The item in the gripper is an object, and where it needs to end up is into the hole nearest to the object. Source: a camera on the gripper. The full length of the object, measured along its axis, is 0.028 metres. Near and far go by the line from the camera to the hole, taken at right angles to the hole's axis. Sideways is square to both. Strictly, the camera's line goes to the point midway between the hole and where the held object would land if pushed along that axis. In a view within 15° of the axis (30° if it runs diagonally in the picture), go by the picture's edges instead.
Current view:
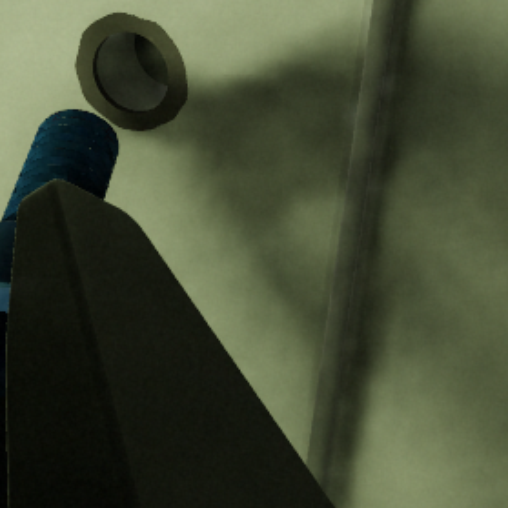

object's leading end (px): [78, 140]
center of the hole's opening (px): [130, 73]
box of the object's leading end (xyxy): [37, 106, 119, 174]
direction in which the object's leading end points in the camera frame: [0.20, -0.50, 0.84]
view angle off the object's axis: 38°
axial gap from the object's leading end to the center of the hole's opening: 9 mm
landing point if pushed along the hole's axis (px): [119, 113]
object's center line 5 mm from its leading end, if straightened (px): [53, 157]
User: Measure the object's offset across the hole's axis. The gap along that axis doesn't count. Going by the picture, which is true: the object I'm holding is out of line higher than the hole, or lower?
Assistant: lower
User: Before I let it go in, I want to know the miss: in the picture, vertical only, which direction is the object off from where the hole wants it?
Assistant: Down
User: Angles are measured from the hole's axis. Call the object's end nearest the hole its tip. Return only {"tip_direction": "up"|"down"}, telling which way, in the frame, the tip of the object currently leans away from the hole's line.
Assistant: {"tip_direction": "up"}
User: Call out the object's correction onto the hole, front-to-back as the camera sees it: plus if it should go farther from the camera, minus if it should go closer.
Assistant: -4 mm
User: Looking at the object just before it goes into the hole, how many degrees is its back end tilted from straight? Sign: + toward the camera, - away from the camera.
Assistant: +4°
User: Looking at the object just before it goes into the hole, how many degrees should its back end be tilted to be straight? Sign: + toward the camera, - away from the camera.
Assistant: -4°
